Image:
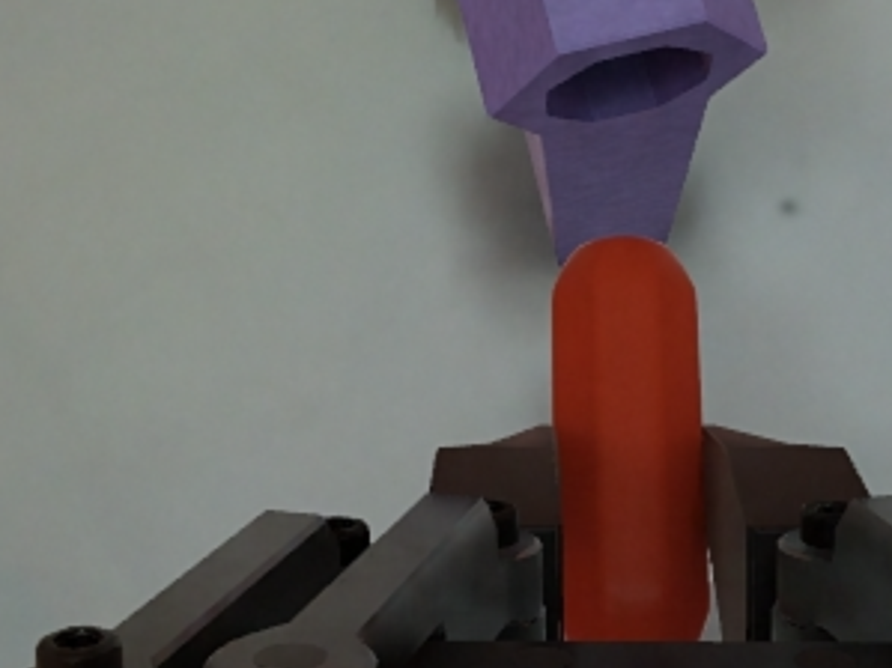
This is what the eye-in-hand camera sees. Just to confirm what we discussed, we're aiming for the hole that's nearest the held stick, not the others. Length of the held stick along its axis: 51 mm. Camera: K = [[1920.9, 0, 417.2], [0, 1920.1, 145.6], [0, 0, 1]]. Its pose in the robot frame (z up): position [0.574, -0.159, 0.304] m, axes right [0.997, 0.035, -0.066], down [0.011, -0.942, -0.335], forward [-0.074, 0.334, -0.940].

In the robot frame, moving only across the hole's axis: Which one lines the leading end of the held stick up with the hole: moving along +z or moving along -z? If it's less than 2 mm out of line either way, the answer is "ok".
+z

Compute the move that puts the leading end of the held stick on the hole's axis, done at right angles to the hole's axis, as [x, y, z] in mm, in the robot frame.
[4.5, 1.1, 13.4]
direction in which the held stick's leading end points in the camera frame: [0.02, -0.90, 0.44]

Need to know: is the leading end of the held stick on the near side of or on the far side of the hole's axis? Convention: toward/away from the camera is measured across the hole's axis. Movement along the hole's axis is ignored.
far side
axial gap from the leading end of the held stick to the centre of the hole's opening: 16.7 mm

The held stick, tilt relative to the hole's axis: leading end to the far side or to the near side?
far side

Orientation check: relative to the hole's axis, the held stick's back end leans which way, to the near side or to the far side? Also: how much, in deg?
near side, 8 degrees

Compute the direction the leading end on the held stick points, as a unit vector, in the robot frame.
[-0.02, 0.99, -0.11]

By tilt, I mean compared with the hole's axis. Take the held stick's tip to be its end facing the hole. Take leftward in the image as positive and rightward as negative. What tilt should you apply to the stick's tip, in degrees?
12°
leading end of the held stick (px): [622, 254]
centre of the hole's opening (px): [628, 85]
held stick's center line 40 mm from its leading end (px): [630, 573]
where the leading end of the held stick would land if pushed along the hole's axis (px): [589, 131]
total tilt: 15 degrees
